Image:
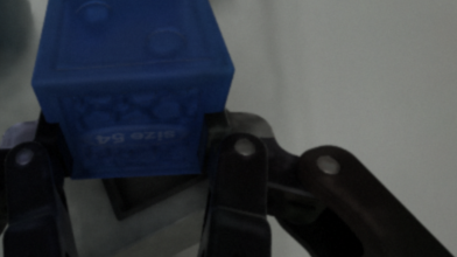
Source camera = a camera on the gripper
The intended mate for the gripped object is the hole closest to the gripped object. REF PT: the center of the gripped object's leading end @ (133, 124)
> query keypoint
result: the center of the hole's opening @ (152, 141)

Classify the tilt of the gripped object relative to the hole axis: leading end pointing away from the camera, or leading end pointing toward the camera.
Away

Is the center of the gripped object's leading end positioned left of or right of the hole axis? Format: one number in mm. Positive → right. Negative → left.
-5.1

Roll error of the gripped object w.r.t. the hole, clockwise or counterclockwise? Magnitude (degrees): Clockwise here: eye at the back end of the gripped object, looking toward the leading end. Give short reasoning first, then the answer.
Across its leading end, its midline runs from (73, 128) to (194, 120)
Matched to the hole, that would run from (76, 144) to (188, 106)
So it's rolled about 19° clockwise
Final answer: 19° clockwise

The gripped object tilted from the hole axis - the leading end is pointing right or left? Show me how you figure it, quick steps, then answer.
Leading end at (133, 124)
50 mm back along its center line: (128, 26)
If it were straight, that would be at (91, 32)
The difference has a component of 35.9 px right
At about 3.12 px/mm, that's 35.9 / 3.12 = 11.5 mm
Its back end leans asin(11.5 / 50) = 13° that way, so its leading end points left
Final answer: Left

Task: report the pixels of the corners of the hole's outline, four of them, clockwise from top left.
(87, 128), (177, 83), (236, 156), (122, 214)

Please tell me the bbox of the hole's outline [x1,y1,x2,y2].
[87, 83, 236, 214]

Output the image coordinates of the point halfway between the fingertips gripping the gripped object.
(130, 73)

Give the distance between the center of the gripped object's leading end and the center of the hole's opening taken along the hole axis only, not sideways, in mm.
18.1

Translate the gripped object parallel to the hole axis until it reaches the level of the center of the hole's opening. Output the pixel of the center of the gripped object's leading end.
(144, 147)
